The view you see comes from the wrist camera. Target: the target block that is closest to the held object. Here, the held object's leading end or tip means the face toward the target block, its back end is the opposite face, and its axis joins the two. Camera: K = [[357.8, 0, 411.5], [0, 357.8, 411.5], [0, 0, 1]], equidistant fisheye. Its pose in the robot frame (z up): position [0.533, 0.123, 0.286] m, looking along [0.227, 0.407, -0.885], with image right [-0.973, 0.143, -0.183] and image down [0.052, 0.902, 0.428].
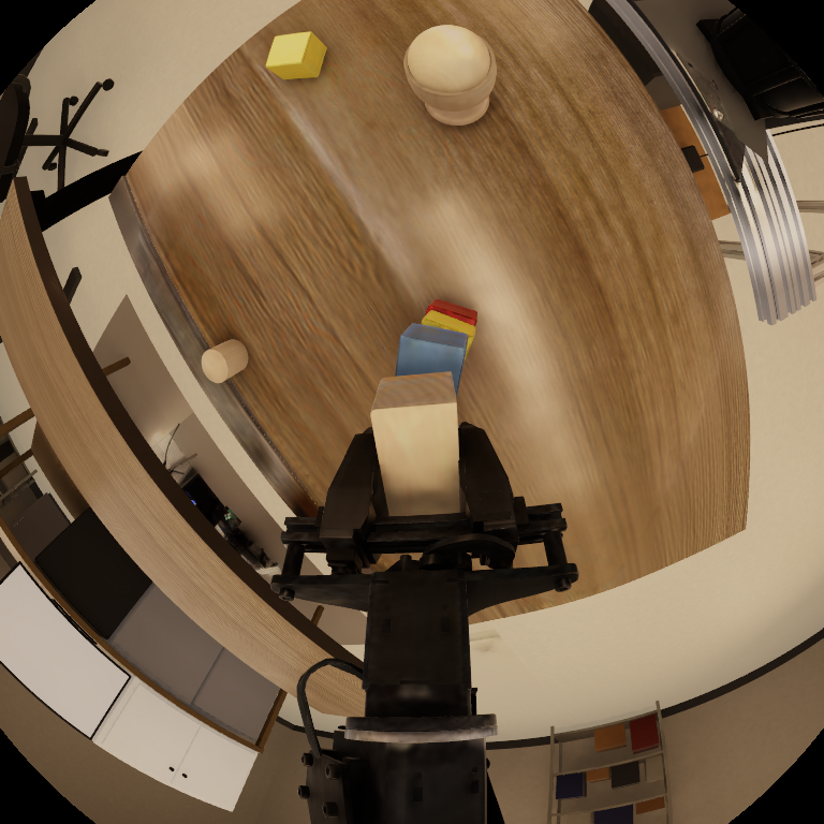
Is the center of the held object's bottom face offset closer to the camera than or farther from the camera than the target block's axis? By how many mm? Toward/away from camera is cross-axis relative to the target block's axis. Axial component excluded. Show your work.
Leading end at (421,438), target block at (422,402)
Gap along the axis ≈ 17.3 mm
Pushed straight on, it lands at (427,420)
Its miss has a component of 15.4 px farther from the camera
Scale that way ≈ 1.86 px/mm
Offset = 15.4 / 1.86 = 8.3 mm
Answer: Farther, 8.3 mm
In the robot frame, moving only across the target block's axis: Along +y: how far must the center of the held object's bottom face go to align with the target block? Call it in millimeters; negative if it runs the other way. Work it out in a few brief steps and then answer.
Move right ≈ -4.9 mm, along [-0.91, 0.42, 0.00]
Move farther from the camera ≈ -8.3 mm, along [0.42, 0.91, 0.00]
y: -4.9 × 0.42 + -8.3 × 0.91 = -9.6 mm
Answer: -9.6
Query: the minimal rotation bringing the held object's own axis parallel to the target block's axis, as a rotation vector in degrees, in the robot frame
[2, 8, 0]
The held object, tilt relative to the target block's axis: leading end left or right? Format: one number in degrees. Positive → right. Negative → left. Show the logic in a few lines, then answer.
Leading end at (421,438)
20 mm back along its center line: (420,464)
If it were straight, that would be at (413,463)
The difference has a component of 7.0 px right
At about 2.54 px/mm, that's 7.0 / 2.54 = 2.8 mm
Its back end leans asin(2.8 / 20) = 8° that way, so its leading end points left
Answer: -8
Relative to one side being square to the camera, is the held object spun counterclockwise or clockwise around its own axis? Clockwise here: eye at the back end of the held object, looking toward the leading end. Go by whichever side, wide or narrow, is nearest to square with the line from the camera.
Counterclockwise
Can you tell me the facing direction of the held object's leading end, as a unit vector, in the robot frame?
[0.13, -0.04, -0.99]
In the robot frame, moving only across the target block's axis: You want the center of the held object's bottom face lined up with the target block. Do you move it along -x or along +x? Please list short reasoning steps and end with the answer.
Move right ≈ -4.9 mm, along [-0.91, 0.42, 0.00]
Move farther from the camera ≈ -8.3 mm, along [0.42, 0.91, 0.00]
x: -4.9 × -0.91 + -8.3 × 0.42 = 1.0 mm
Answer: +x
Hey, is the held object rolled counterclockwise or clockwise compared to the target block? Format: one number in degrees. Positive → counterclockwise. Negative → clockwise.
14
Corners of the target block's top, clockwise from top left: (399,335), (467,348), (443,461), (384,448)
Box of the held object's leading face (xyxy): [379, 371, 457, 492]
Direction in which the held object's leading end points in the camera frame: [0.05, -0.45, 0.89]
